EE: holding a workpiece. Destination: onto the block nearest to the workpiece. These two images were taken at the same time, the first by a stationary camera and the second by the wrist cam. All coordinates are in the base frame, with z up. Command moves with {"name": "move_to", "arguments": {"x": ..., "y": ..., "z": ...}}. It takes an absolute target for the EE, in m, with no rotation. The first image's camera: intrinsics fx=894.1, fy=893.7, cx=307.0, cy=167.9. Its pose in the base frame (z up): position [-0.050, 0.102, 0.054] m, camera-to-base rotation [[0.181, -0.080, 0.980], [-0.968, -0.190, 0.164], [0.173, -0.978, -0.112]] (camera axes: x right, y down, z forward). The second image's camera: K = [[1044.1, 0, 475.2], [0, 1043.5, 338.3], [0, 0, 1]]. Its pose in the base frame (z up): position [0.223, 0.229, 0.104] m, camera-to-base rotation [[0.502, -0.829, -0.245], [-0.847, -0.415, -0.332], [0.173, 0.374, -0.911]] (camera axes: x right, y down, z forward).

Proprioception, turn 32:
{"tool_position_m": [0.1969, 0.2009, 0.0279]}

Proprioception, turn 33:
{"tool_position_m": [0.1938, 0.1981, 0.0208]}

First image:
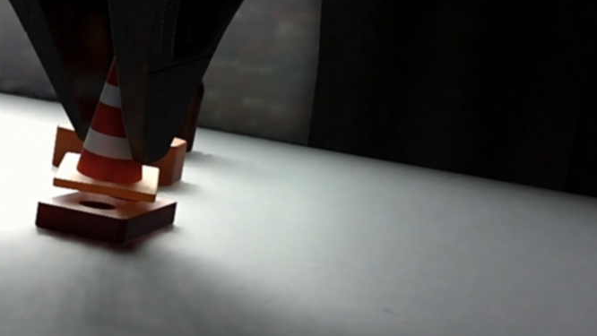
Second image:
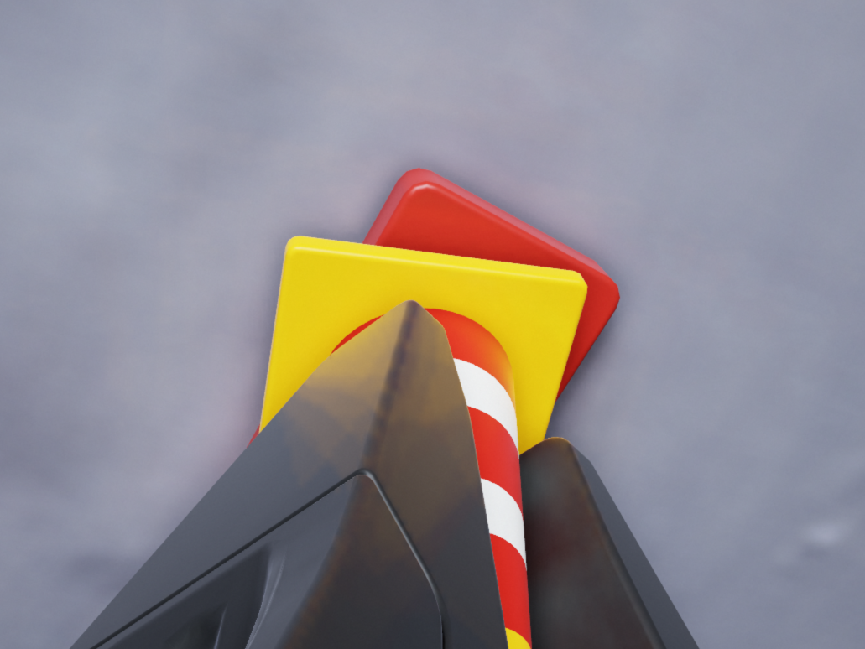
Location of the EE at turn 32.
[0.1969, 0.2009, 0.0279]
